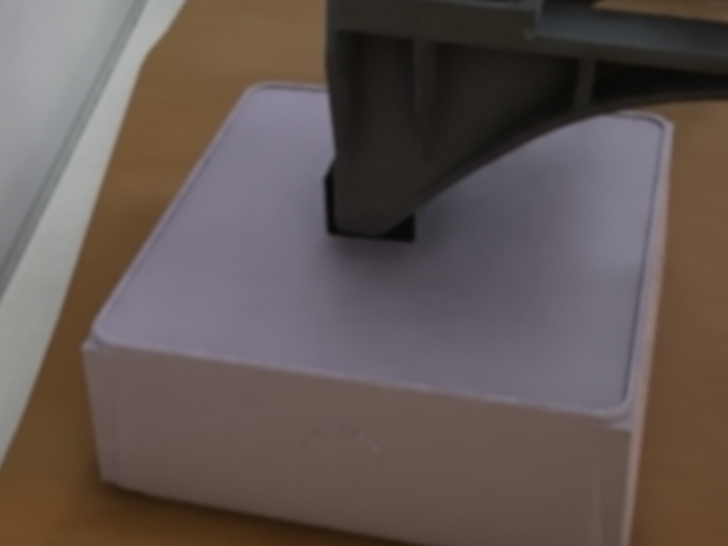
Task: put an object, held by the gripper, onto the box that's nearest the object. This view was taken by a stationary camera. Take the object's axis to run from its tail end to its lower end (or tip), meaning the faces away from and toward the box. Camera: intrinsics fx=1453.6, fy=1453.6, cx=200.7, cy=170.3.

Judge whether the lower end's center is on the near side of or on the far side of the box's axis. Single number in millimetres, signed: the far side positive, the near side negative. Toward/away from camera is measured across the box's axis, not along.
8.1
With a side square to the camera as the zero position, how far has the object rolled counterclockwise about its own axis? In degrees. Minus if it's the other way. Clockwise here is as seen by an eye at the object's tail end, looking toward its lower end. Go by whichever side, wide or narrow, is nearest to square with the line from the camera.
-13
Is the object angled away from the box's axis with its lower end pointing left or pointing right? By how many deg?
1 degree right
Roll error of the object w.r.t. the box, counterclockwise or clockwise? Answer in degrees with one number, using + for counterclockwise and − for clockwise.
1
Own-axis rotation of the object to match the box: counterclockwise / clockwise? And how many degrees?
1 degree clockwise
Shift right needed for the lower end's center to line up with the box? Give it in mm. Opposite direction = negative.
4.7
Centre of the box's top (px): (404, 220)
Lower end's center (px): (387, 195)
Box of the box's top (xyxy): [91, 85, 665, 418]
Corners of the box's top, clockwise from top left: (256, 85), (665, 120), (623, 418), (91, 339)
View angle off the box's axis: 57 degrees
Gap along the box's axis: 3.5 mm
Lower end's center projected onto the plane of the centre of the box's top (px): (388, 205)
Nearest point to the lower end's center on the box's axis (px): (404, 210)
